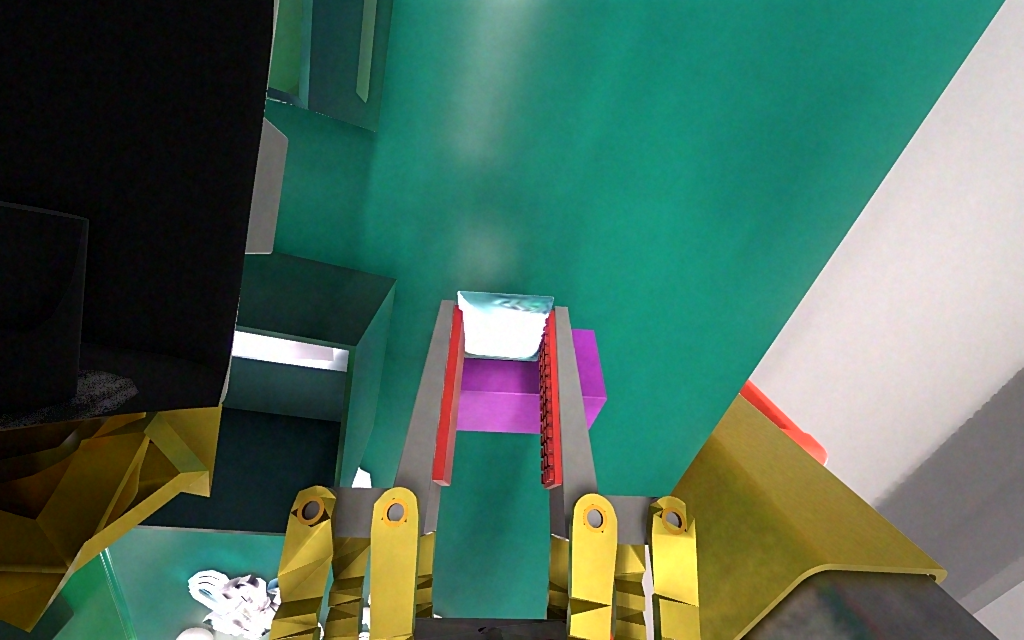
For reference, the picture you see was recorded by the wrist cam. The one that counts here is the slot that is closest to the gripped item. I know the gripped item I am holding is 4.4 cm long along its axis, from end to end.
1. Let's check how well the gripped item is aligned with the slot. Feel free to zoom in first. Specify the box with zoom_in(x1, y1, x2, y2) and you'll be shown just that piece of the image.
zoom_in(430, 250, 570, 390)
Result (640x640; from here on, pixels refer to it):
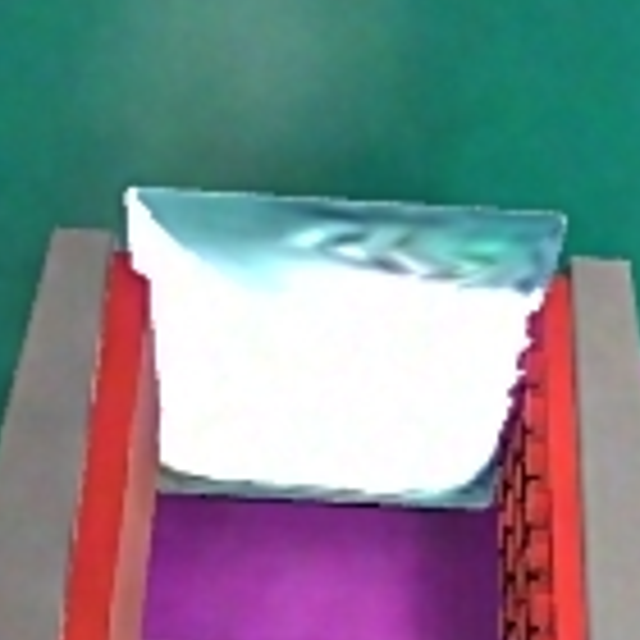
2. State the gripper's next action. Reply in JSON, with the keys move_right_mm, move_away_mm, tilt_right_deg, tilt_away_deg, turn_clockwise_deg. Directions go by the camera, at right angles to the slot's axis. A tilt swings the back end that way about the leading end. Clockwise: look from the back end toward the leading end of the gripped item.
{"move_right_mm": 0.0, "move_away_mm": 4.0, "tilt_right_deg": 0, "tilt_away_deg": 6, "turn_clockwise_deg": 0}
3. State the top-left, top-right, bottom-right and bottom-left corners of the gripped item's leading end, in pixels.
(156, 483), (489, 501), (489, 511), (155, 494)
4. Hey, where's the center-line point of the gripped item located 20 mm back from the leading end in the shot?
(333, 384)
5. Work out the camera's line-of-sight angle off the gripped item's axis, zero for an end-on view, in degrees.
28.8
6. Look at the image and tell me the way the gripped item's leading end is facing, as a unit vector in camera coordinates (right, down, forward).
[-0.07, 0.58, 0.81]
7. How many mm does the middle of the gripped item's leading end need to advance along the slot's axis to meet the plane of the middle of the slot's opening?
1.6 mm
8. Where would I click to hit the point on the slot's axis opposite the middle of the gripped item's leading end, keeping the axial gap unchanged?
(326, 464)
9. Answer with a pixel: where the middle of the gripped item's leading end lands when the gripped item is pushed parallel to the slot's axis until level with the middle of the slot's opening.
(322, 507)
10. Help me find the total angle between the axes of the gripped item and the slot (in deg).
5.9
